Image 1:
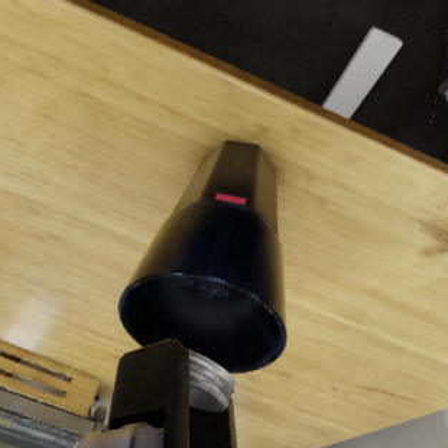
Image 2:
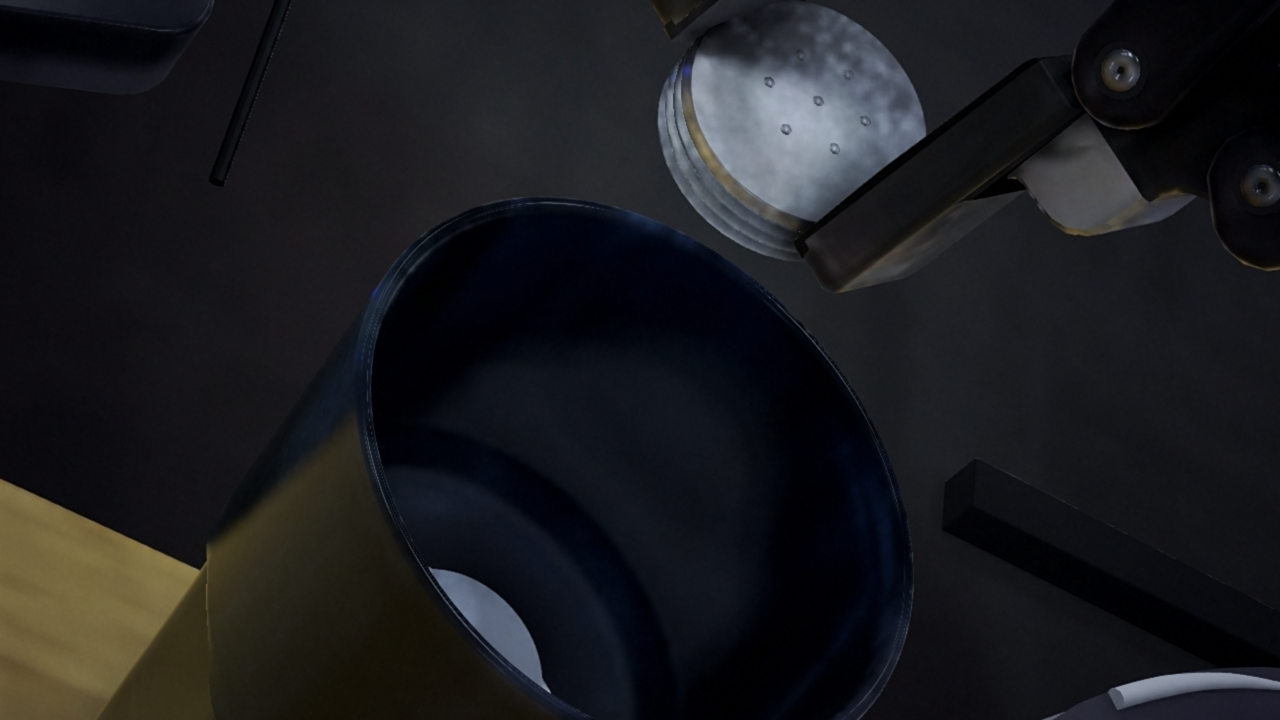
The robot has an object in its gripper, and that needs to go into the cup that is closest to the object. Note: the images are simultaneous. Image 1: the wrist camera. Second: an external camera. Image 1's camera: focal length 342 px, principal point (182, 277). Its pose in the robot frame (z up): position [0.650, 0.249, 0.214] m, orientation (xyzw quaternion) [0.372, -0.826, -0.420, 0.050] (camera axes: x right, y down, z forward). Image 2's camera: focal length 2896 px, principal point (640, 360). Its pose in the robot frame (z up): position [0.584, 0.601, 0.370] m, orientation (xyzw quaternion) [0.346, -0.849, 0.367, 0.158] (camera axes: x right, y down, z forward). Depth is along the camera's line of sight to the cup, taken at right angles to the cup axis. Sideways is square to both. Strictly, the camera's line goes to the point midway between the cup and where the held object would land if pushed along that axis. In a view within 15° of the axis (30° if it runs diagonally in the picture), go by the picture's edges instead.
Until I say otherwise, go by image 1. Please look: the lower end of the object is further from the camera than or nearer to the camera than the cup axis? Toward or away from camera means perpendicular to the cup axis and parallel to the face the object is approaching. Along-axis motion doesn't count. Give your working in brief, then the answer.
Image 1: leading end at (191, 366), cup at (198, 331)
Image 2: leading end at (778, 145), cup at (648, 466)
Let g be the gap along the axis, d the offset away from image 1's camera, and s the offset to the right in image 1
s ≈ 0.7 mm
In image 1 it looks 11.8 mm out along the axis: 0.85 g + 0.53 d = 11.8
In image 2 it looks 36.6 mm out along the axis: 0.72 g - 0.53 d + 0.46 s = 36.6
Solving: g = 30.6 mm, d = -26.8 mm
=> Nearer

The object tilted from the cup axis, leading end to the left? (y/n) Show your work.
Leading end at (191, 366)
10 mm back along its center line: (179, 394)
If it were straight, that would be at (184, 395)
The difference has a component of 5.3 px to the left
At about 3.15 px/mm, that's 5.3 / 3.15 = 1.7 mm
Its tail end leans asin(1.7 / 10) = 10° that way, so its leading end points to the right
=> No

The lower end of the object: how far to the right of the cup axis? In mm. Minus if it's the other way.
0.7

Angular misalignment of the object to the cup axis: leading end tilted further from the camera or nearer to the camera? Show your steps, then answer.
Leading end at (191, 366)
10 mm back along its center line: (179, 394)
If it were straight, that would be at (184, 395)
The difference has a component of 1.9 px further from the camera
At about 1.22 px/mm, that's 1.9 / 1.22 = 1.6 mm
Its tail end leans asin(1.6 / 10) = 9° that way, so its leading end points nearer to the camera
=> Nearer
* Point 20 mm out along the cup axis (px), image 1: (188, 372)
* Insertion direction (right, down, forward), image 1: [0.23, -0.73, 0.64]
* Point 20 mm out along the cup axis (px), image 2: (741, 380)
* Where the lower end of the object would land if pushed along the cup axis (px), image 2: (641, 285)
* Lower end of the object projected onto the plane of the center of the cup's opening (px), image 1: (208, 296)
